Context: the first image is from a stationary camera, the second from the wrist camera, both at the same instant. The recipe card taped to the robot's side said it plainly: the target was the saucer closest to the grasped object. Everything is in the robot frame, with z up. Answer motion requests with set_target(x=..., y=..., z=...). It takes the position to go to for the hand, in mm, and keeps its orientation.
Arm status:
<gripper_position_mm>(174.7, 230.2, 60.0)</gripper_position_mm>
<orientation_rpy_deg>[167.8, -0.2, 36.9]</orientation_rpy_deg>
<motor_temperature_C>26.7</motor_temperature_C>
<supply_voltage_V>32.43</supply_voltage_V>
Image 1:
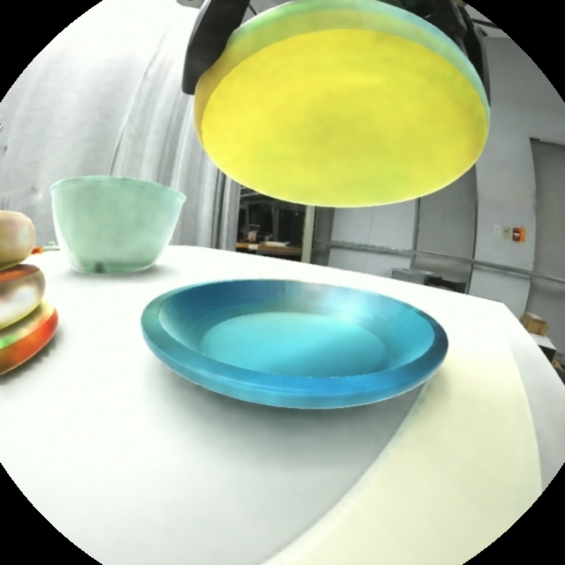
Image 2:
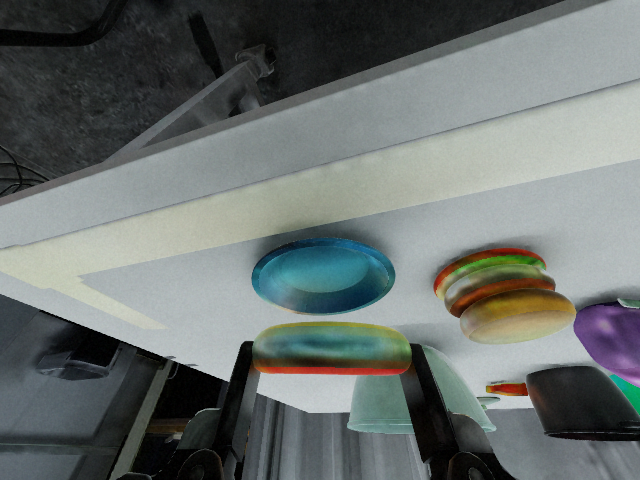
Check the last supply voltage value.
32.43 V

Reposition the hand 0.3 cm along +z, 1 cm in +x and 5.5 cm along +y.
set_target(x=184.7, y=285.2, z=63.0)
